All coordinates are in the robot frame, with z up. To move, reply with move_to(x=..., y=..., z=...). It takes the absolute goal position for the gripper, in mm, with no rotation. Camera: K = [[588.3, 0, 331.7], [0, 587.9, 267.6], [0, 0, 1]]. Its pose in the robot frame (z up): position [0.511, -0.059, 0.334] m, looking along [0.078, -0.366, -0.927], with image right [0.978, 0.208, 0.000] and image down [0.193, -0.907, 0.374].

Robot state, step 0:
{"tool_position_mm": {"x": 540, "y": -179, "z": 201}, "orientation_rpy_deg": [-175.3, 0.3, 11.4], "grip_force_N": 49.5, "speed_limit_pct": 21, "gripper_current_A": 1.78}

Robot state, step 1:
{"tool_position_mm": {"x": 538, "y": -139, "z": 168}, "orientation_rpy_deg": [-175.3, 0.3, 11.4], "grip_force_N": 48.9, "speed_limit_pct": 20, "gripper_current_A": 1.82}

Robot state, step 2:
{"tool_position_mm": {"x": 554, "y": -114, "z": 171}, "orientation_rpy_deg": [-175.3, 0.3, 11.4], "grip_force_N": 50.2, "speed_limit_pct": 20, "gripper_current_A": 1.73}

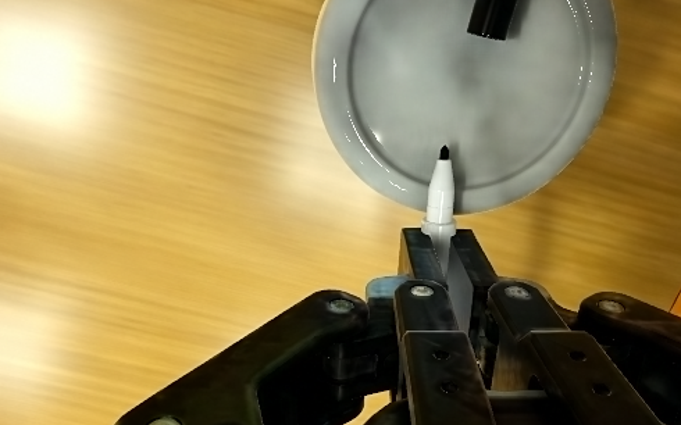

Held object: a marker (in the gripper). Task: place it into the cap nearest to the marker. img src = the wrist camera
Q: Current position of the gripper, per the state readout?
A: {"x": 554, "y": -114, "z": 171}
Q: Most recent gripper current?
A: 1.73 A
